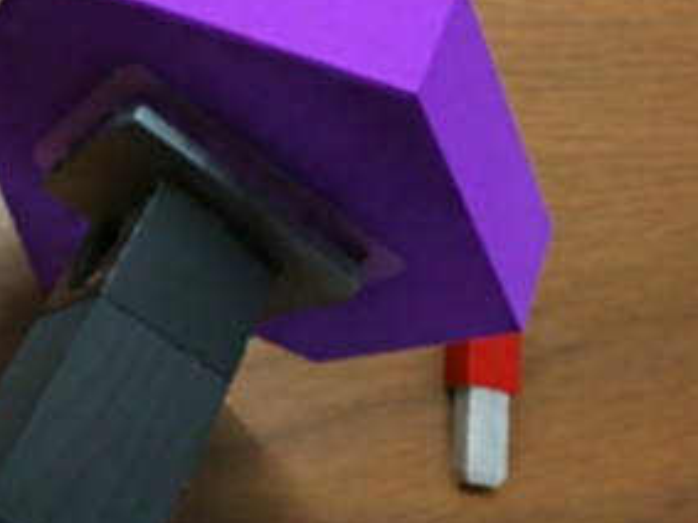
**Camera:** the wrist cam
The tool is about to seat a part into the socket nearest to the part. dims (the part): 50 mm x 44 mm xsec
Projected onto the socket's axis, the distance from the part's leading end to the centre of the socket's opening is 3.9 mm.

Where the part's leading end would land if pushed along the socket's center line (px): [206, 196]
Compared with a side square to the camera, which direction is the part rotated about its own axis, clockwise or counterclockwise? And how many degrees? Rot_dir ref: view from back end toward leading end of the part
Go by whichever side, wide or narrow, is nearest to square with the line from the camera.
18.4° clockwise
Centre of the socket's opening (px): [200, 207]
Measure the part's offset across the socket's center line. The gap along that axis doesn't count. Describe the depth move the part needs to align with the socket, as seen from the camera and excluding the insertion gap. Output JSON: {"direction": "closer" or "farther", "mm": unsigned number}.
{"direction": "farther", "mm": 5}
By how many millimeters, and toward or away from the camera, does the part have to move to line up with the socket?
5 mm away from the camera.
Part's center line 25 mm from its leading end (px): [137, 329]
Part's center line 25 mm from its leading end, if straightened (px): [137, 330]
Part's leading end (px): [197, 213]
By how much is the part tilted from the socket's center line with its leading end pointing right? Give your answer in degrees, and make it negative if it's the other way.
0.1
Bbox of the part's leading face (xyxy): [47, 91, 376, 304]
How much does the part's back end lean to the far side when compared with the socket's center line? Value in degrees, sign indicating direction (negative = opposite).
0.0
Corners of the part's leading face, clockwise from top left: [47, 167], [139, 91], [376, 268], [241, 304]
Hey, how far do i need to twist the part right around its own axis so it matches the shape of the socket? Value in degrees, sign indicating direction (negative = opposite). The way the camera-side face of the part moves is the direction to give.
-0.7
